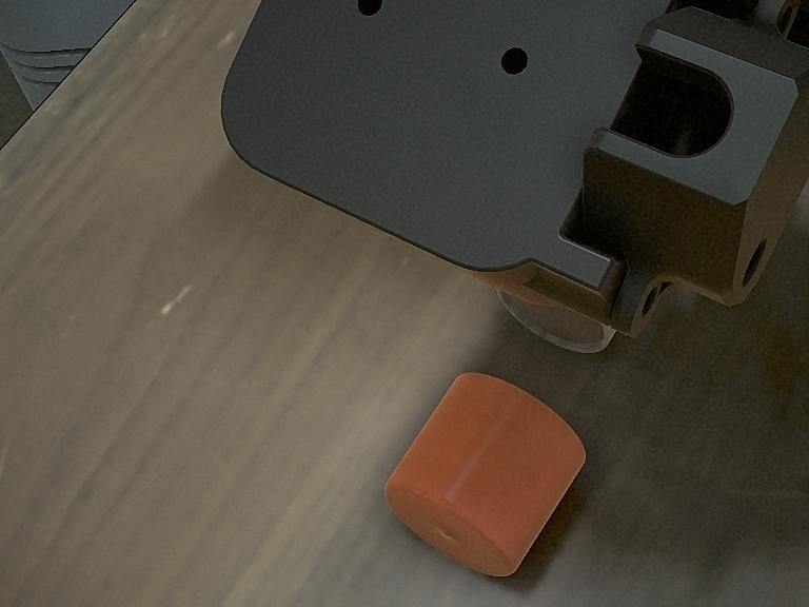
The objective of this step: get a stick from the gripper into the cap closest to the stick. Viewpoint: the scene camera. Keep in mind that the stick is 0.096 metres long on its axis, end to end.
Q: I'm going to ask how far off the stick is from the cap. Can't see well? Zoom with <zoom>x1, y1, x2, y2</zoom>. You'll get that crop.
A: <zoom>360, 210, 690, 540</zoom>
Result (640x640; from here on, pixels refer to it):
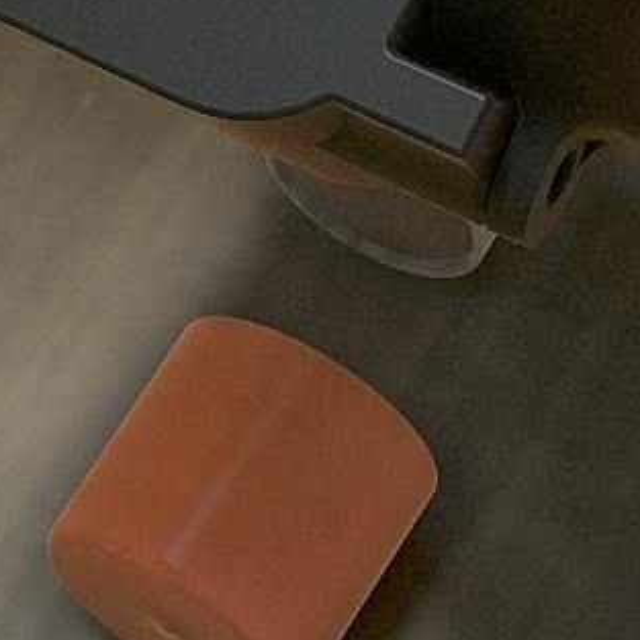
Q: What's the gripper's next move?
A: Move the stick 6.3 mm to the right and 3.0 mm nearer to the camera. Then push it straight in.
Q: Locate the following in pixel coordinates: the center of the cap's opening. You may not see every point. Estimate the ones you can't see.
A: (308, 410)
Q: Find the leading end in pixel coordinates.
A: (369, 198)
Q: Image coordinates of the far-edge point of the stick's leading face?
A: (341, 242)
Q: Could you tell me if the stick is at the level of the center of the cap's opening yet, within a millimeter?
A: No
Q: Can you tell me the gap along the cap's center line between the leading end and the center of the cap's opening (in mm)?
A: 23.1 mm
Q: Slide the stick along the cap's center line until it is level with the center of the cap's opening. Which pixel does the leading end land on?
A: (246, 382)
